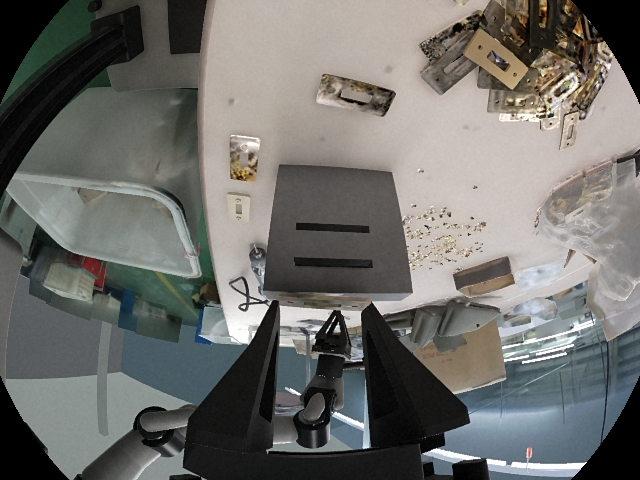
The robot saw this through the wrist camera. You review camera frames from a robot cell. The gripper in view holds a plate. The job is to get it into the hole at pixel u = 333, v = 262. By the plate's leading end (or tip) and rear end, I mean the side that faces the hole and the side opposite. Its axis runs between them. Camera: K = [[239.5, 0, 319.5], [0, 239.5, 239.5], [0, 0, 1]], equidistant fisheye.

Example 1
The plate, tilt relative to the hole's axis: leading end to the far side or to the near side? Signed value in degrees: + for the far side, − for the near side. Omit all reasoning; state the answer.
-2
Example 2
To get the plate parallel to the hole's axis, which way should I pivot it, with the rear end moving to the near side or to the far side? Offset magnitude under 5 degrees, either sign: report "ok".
ok
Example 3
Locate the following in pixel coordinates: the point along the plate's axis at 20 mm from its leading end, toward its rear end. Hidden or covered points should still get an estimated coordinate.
[324, 297]
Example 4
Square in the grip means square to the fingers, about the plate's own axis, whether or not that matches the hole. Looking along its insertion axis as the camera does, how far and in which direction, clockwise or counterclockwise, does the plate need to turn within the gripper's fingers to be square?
It needs to turn 4° counterclockwise in the fingers.
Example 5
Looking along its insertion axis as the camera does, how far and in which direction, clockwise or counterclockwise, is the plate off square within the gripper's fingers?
It's 4° clockwise off square in the fingers.
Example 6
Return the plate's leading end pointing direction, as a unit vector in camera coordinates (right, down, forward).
[-0.05, 0.49, 0.87]
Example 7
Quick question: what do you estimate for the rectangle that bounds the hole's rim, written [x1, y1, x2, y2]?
[293, 257, 372, 268]
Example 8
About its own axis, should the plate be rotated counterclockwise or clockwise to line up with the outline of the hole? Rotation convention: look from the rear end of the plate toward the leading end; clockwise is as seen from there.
Counterclockwise
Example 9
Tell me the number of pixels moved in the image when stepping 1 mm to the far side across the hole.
1.5
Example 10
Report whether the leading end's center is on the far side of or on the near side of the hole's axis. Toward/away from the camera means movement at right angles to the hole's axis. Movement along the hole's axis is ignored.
Near side
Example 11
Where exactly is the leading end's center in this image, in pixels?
[321, 307]
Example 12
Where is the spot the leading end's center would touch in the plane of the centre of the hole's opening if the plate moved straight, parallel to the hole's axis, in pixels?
[320, 309]
